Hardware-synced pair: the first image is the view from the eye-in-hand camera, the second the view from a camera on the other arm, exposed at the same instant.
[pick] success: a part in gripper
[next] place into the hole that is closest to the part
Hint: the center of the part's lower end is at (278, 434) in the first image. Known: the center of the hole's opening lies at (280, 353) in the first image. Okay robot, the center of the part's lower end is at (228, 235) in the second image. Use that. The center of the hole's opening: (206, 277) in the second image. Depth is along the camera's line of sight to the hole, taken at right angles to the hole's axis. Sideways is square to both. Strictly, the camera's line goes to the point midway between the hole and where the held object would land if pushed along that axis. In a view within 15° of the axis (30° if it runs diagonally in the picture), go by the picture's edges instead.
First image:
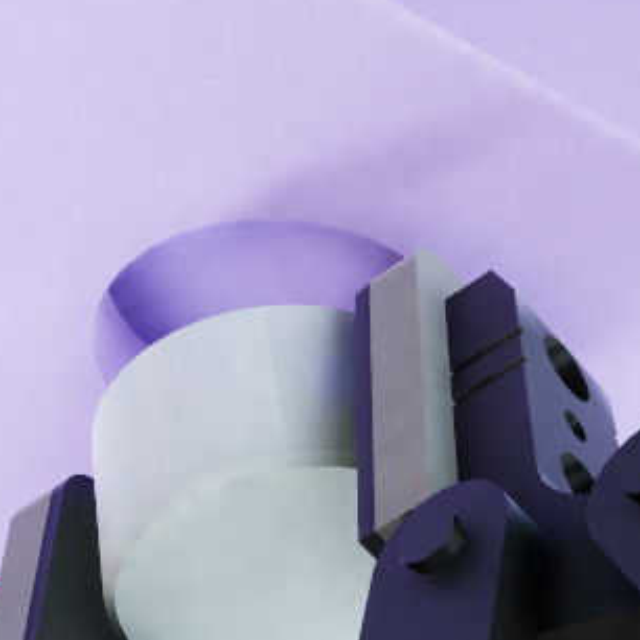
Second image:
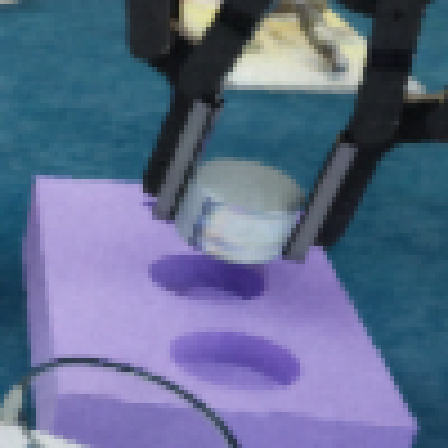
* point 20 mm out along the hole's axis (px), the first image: (271, 511)
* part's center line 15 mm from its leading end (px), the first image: (296, 560)
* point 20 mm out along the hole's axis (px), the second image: (221, 219)
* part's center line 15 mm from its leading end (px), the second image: (245, 193)
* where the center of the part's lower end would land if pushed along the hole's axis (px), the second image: (217, 276)
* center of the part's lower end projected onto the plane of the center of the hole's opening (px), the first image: (284, 324)
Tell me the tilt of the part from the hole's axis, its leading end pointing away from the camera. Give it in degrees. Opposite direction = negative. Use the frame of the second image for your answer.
5.5
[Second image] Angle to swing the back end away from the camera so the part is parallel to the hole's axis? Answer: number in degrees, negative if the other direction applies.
5.5
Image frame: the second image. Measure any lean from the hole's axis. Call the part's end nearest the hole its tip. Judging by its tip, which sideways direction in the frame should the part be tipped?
Right
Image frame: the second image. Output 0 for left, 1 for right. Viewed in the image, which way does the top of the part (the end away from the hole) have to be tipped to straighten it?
0
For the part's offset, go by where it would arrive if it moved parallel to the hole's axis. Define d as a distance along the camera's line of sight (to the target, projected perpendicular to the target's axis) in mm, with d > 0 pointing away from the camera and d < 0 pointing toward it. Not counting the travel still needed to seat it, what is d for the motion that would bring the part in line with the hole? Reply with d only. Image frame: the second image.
-2.7
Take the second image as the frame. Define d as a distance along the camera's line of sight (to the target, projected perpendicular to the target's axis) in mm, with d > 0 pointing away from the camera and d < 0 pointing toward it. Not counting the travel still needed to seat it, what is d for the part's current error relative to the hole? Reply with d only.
2.7
